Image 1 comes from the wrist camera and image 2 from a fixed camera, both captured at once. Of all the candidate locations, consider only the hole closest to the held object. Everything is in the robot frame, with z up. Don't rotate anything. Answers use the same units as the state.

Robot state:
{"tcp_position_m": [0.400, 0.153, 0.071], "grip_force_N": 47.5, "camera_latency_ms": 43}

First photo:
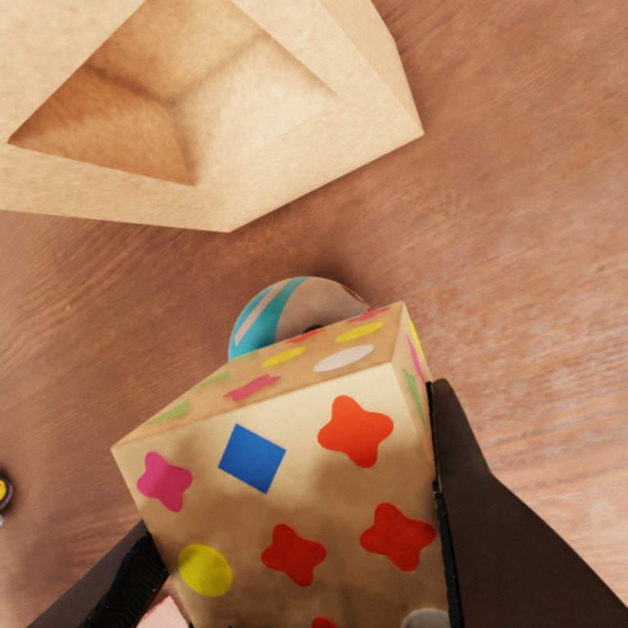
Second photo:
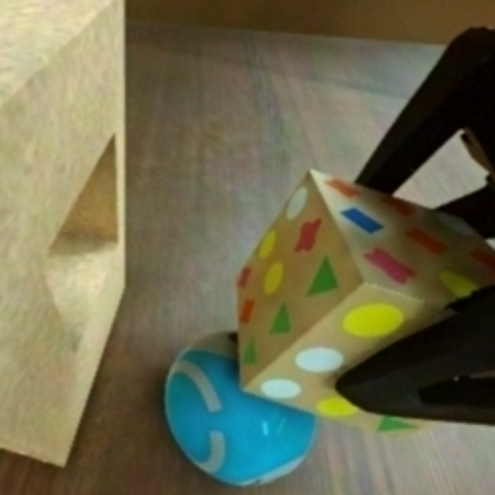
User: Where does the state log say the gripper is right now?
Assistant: [0.400, 0.153, 0.071]
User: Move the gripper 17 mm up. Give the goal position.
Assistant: [0.400, 0.153, 0.088]
